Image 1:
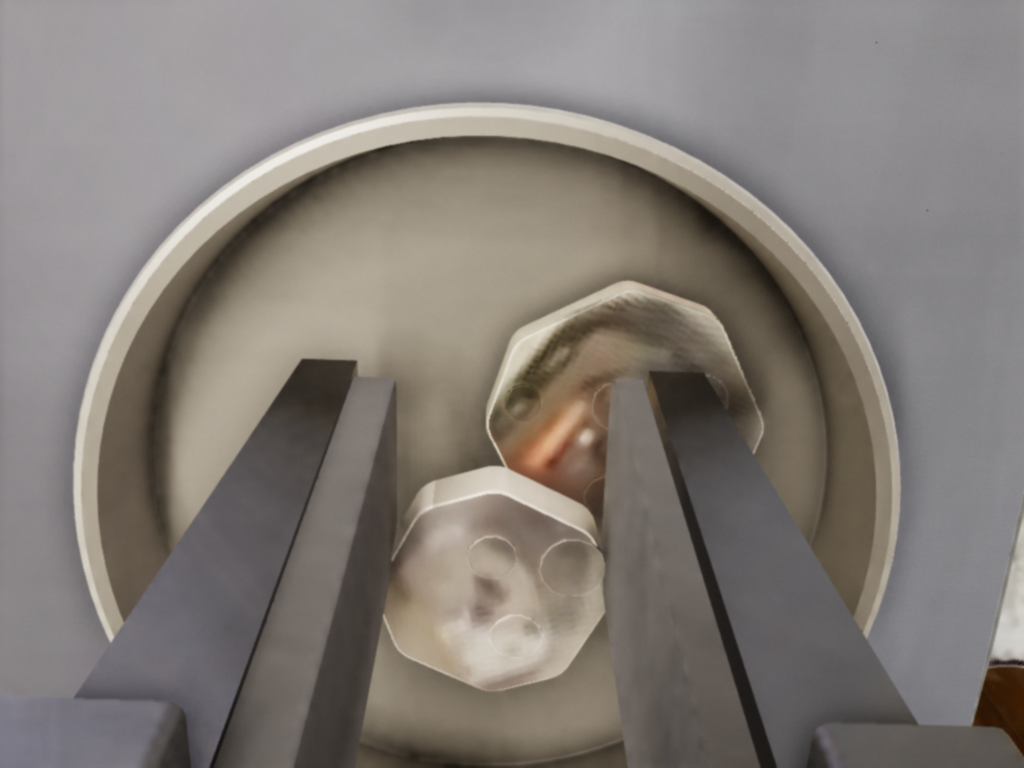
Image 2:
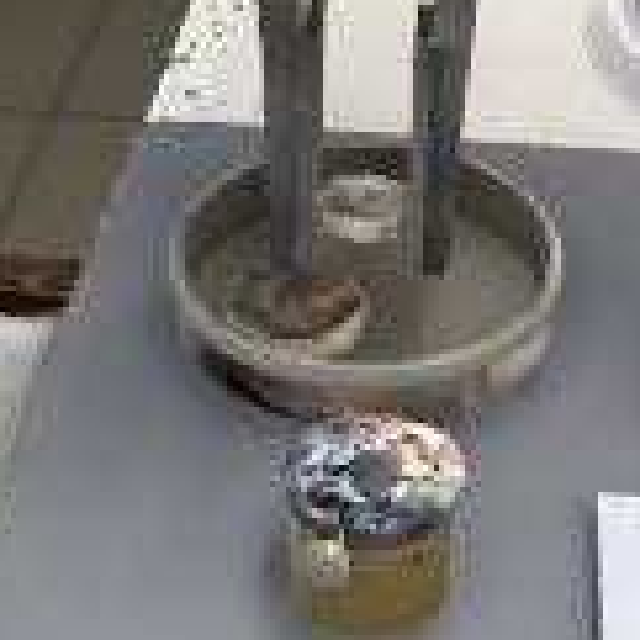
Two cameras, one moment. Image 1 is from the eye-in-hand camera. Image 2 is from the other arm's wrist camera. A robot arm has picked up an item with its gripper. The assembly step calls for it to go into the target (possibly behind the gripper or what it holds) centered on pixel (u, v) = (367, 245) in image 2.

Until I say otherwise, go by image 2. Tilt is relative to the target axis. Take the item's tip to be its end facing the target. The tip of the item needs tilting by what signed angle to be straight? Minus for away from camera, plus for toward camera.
-6°
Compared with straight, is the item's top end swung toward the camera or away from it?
The top end is swung away from the camera.
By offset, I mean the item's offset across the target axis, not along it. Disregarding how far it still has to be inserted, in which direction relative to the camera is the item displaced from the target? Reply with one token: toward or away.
away
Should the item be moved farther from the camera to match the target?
No
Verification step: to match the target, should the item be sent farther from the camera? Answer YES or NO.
NO
